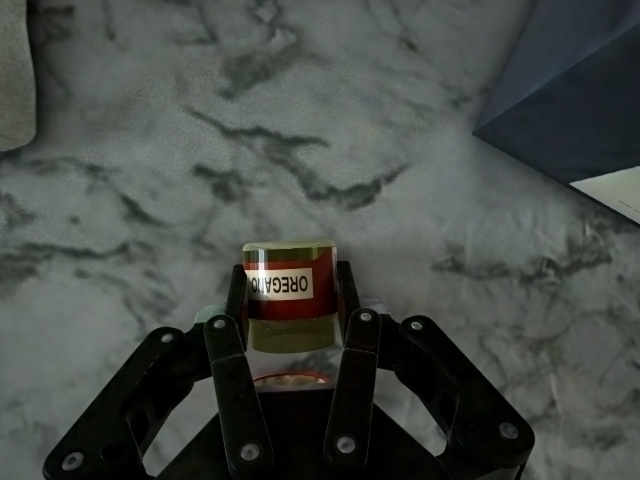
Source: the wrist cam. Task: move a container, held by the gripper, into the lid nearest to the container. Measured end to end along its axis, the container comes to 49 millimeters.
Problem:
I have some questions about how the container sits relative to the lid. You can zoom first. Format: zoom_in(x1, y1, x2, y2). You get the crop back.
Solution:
zoom_in(140, 210, 380, 450)
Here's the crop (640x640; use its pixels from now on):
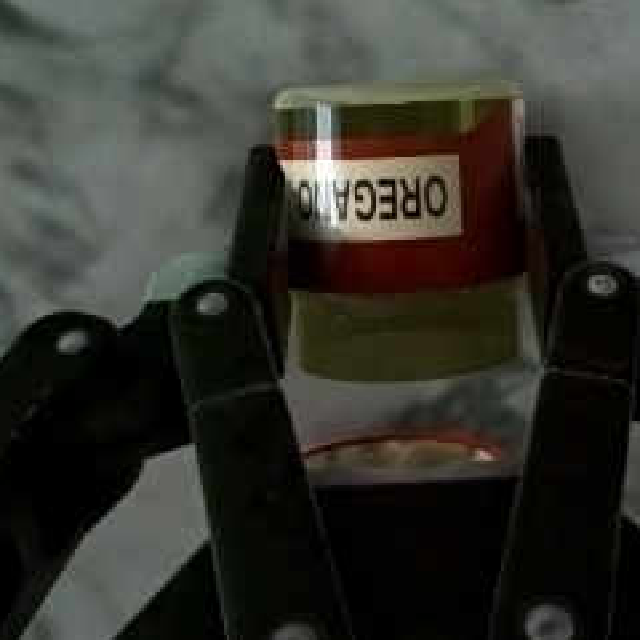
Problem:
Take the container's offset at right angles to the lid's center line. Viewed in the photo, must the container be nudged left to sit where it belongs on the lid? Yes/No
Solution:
Yes
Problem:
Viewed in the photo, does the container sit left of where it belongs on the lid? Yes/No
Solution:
No
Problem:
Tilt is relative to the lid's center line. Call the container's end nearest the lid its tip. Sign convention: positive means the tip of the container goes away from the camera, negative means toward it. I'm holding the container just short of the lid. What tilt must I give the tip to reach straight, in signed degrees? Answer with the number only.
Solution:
-2
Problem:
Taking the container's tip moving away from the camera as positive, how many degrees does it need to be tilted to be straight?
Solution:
-2°
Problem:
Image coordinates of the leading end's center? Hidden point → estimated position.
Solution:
(410,354)
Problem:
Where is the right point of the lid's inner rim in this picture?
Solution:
(504,459)
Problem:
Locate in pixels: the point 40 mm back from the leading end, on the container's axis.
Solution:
(399,131)
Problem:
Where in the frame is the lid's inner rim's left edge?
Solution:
(275,473)
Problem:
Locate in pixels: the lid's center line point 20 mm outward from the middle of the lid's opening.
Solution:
(387,353)
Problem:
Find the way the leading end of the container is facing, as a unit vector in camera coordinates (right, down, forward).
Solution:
[0.05, 1.00, -0.01]
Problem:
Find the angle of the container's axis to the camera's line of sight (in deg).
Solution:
77°
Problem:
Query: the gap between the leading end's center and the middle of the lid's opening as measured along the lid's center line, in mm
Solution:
20 mm
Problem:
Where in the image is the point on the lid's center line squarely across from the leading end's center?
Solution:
(387,355)
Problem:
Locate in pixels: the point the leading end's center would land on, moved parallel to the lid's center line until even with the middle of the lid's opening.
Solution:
(414,464)
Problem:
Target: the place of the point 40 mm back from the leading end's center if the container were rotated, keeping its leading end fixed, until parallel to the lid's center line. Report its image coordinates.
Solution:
(402,131)
